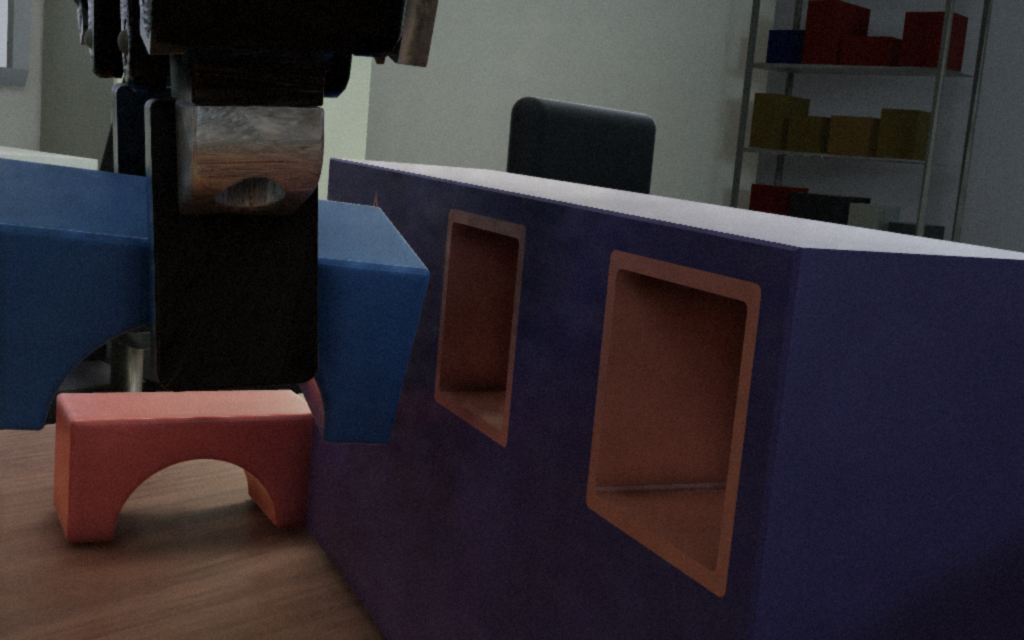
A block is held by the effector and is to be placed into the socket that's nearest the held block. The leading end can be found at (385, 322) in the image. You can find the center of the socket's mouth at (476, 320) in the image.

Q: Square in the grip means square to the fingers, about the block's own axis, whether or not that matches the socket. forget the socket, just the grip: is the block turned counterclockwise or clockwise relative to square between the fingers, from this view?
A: clockwise
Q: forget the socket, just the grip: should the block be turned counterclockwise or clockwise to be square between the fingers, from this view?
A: counterclockwise
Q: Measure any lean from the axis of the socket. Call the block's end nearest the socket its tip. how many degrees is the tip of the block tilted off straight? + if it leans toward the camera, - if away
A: -2°
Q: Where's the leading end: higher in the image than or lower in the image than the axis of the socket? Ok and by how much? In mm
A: lower, 0.6 mm
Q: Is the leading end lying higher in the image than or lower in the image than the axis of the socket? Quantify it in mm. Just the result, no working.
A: lower, 0.6 mm
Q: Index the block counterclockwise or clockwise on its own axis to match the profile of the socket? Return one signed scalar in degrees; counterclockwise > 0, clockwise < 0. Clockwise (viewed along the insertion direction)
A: 15
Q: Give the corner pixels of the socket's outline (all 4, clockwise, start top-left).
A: (452, 220), (519, 239), (502, 432), (438, 390)
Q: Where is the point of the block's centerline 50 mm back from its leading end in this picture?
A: (51, 292)
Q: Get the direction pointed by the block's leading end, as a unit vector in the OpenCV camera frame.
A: [0.90, 0.09, 0.42]
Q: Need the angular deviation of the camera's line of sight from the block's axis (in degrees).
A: 71°
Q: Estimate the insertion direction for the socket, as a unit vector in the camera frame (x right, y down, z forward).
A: [0.92, 0.02, 0.40]
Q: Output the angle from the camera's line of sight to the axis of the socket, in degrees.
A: 68°
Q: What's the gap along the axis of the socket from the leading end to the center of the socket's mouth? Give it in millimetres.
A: 15.5 mm
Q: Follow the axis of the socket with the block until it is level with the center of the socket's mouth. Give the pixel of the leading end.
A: (475, 324)
